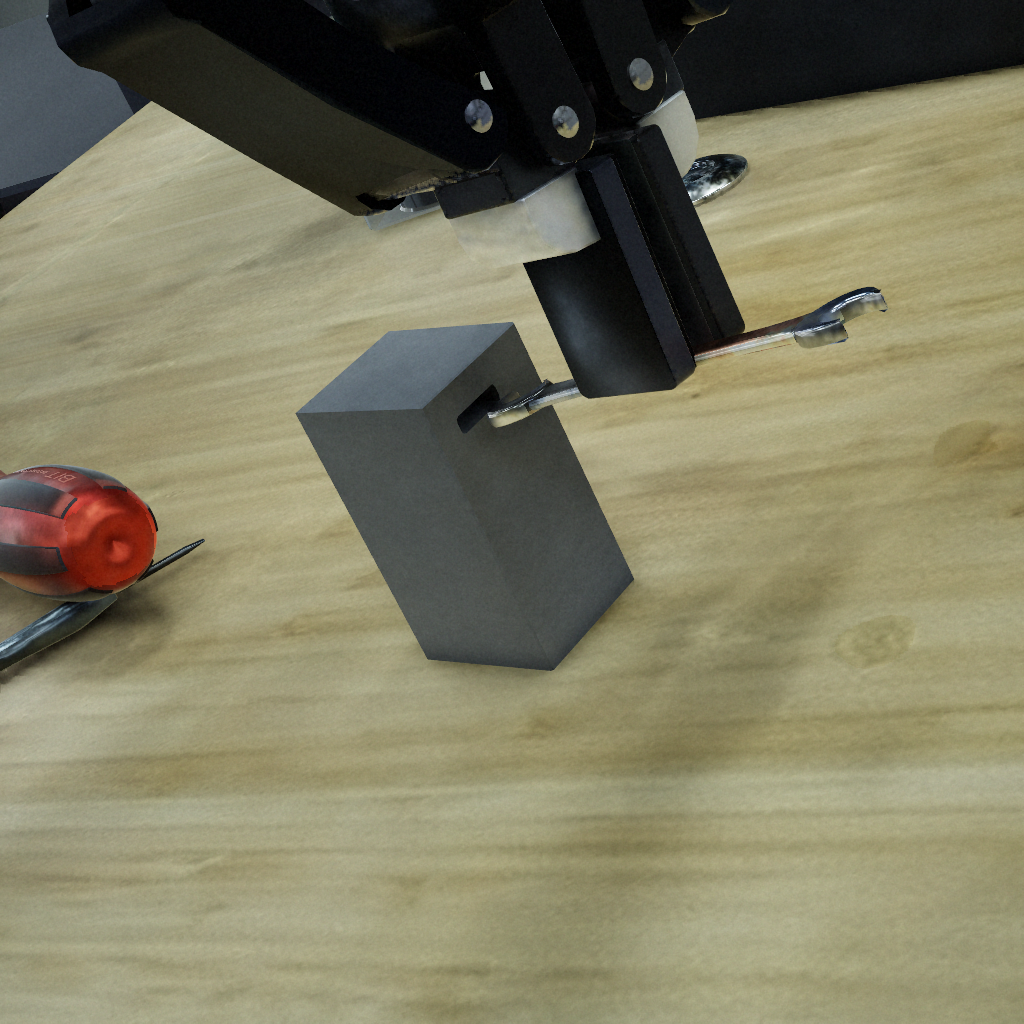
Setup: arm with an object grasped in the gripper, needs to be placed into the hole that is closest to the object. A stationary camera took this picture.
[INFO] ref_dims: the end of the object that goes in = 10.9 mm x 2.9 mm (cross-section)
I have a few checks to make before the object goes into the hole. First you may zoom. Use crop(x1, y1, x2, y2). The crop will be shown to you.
crop(410, 290, 630, 510)
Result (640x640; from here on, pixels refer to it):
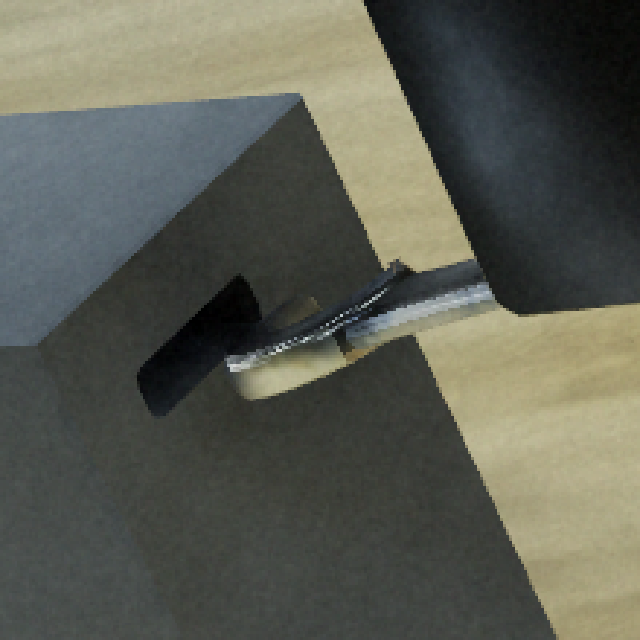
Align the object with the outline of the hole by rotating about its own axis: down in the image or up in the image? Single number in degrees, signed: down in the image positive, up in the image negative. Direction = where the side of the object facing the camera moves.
3.3
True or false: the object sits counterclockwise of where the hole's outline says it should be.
False.
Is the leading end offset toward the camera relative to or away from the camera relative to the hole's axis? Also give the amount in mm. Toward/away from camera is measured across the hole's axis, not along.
0 mm
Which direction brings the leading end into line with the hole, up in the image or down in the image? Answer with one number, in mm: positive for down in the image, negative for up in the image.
0
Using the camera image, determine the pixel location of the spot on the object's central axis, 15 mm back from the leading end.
x=412, y=305
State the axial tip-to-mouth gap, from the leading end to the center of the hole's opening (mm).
5 mm
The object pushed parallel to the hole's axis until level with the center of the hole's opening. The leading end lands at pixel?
x=199, y=349
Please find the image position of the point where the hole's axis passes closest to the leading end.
x=258, y=344
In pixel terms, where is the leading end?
x=258, y=347
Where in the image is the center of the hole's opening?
x=199, y=346
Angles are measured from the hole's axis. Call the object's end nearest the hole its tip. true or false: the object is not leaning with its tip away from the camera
false
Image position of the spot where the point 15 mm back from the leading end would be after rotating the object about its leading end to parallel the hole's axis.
x=440, y=340
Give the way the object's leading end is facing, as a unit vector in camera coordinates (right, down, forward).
[-0.60, 0.12, 0.79]
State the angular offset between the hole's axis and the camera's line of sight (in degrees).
44.9°
